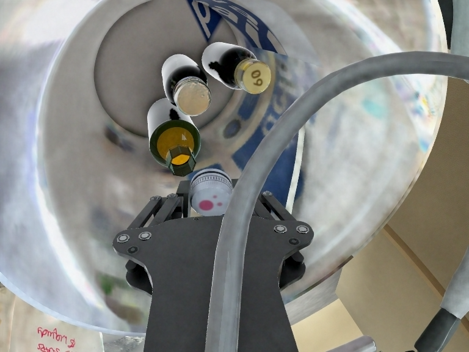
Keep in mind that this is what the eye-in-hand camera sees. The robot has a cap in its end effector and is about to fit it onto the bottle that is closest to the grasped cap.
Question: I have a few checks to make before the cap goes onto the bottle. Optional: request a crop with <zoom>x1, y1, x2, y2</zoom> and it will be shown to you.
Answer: <zoom>140, 120, 240, 220</zoom>
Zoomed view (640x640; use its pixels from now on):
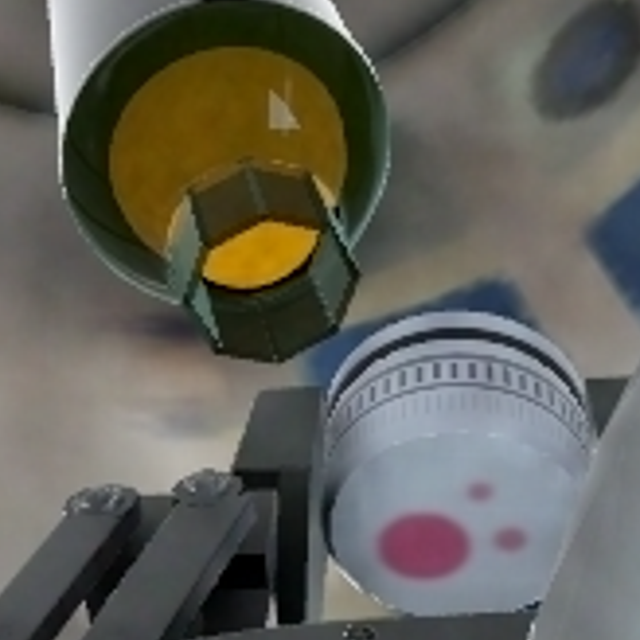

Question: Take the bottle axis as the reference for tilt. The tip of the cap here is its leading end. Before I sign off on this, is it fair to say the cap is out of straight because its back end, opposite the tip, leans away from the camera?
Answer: No

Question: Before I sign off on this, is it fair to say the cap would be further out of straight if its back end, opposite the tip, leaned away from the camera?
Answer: No

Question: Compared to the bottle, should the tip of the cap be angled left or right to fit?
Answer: Left.

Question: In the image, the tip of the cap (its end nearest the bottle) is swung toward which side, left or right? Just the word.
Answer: right

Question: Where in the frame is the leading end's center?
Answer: (456, 417)

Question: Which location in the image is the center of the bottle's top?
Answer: (272, 290)

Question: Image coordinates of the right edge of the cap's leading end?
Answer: (583, 389)

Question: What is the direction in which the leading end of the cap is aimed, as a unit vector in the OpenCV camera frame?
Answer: [-0.09, -0.60, 0.79]

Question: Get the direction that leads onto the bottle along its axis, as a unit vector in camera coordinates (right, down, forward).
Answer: [-0.35, -0.57, 0.75]

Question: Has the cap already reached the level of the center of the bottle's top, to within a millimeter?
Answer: no

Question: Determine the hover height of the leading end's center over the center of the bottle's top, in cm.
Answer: 3.46 cm

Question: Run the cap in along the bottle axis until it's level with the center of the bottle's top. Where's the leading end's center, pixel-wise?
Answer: (384, 257)

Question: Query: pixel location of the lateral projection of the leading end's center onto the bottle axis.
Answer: (326, 457)
